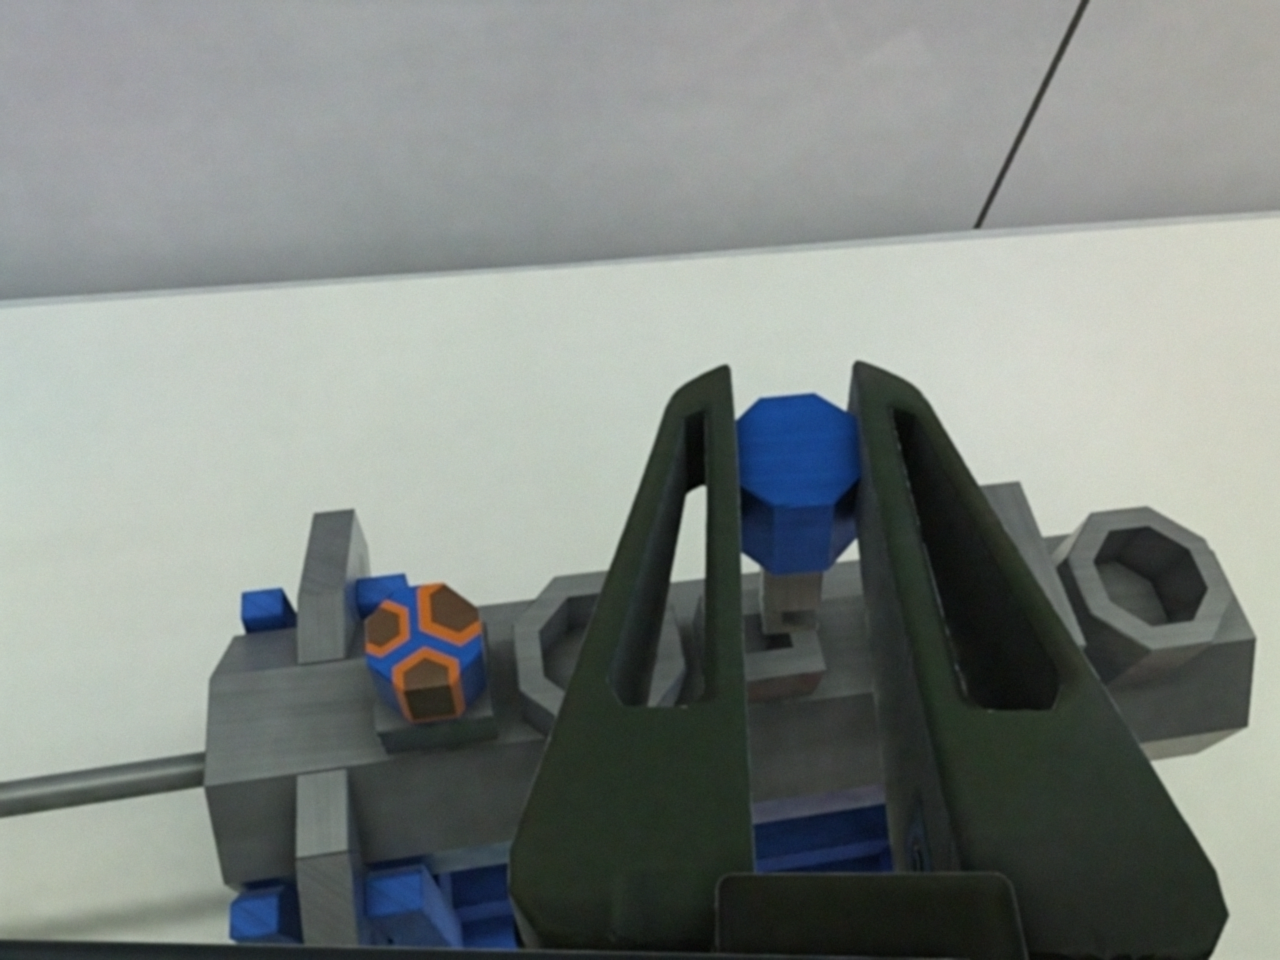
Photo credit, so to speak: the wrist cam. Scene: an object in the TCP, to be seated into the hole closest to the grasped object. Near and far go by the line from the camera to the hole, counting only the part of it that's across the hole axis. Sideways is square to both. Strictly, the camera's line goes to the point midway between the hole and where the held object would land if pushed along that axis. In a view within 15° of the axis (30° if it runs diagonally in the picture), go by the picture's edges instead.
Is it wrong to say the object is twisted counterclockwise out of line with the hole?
Yes
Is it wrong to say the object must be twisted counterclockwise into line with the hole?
No
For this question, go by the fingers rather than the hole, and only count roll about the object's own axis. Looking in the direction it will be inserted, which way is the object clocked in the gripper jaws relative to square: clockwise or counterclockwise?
Counterclockwise
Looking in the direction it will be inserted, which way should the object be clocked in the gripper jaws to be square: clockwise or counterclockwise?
Clockwise
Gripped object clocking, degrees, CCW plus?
+4°
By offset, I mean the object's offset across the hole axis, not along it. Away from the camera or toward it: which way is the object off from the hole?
toward
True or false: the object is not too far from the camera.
True
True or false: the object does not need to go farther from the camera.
False
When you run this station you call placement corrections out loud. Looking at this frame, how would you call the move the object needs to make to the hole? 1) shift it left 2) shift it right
1
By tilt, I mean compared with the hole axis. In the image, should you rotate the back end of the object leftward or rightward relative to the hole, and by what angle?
Rightward, 10°
